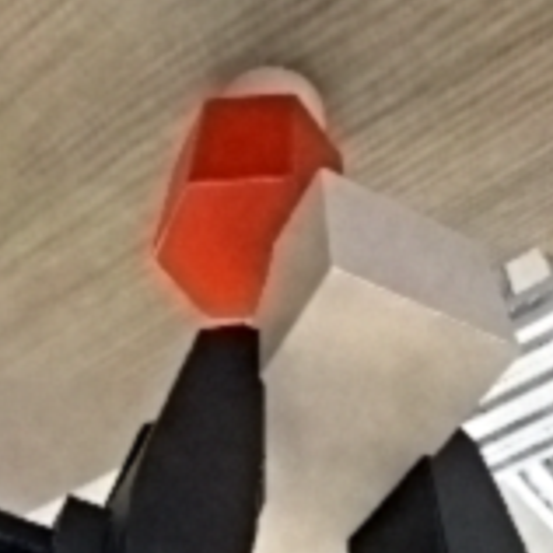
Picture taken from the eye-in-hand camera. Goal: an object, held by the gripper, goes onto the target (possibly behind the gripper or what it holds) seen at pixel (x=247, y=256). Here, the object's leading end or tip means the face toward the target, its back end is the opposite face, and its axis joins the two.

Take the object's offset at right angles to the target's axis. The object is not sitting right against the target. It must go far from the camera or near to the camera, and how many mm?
Far from the camera, by 11 mm.
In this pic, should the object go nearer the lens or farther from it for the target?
Farther
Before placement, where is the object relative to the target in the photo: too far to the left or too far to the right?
It's too far to the right.
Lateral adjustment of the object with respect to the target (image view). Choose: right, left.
Left
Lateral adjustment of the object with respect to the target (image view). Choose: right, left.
Left
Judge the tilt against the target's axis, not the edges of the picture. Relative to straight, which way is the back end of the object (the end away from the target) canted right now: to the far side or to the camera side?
Camera side
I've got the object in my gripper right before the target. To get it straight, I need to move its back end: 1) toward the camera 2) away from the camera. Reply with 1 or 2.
2
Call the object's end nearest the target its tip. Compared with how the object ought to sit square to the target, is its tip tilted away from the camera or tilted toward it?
Away from the camera
